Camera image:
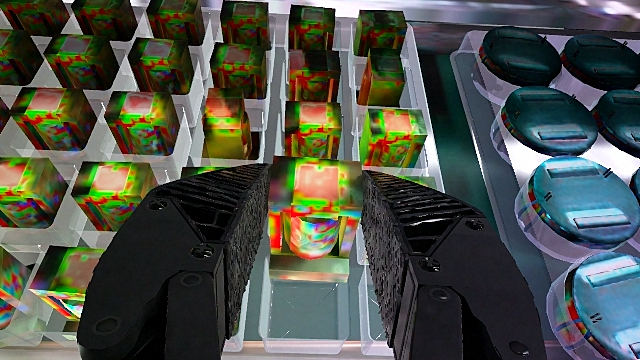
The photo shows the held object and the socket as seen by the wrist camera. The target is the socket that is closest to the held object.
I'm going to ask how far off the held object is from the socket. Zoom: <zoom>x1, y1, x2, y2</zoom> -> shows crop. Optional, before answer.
<zoom>130, 60, 430, 360</zoom>
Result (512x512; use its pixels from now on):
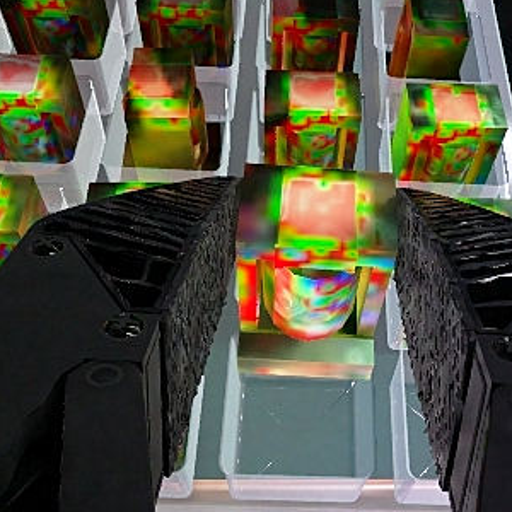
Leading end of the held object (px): (305, 319)
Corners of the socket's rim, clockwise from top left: (231, 329), (372, 334), (376, 479), (218, 474)
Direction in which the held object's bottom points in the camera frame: [-0.07, 0.58, 0.81]
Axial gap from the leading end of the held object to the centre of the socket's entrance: 18.5 mm
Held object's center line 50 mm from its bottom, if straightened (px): (318, 211)
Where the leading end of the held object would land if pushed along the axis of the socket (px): (302, 348)
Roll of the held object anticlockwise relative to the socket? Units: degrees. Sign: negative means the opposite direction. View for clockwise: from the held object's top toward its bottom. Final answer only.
-1
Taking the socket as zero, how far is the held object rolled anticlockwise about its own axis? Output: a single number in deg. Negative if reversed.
-1
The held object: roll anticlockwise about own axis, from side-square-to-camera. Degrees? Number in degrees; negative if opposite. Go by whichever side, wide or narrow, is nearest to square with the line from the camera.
3
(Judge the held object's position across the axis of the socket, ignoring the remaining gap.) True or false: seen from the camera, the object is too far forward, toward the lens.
False
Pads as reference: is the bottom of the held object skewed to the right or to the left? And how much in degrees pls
Left, 1 degree
